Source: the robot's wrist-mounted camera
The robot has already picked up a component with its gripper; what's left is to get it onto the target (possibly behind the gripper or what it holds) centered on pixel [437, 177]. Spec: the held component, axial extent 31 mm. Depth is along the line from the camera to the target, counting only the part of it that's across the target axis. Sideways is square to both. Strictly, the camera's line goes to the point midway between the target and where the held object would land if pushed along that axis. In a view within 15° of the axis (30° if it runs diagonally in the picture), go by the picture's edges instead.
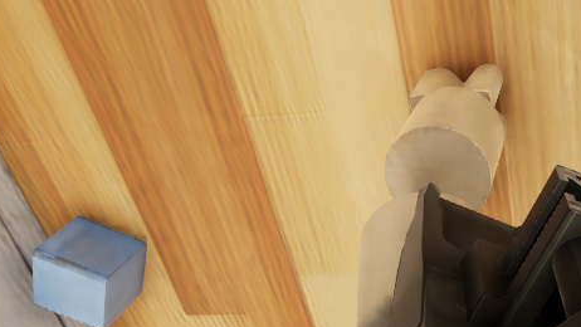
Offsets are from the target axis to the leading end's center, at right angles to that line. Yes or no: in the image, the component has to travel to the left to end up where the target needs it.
Yes

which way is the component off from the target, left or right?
right

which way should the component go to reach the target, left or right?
left

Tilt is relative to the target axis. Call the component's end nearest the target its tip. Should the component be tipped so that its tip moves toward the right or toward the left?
Its tip should move toward the right.
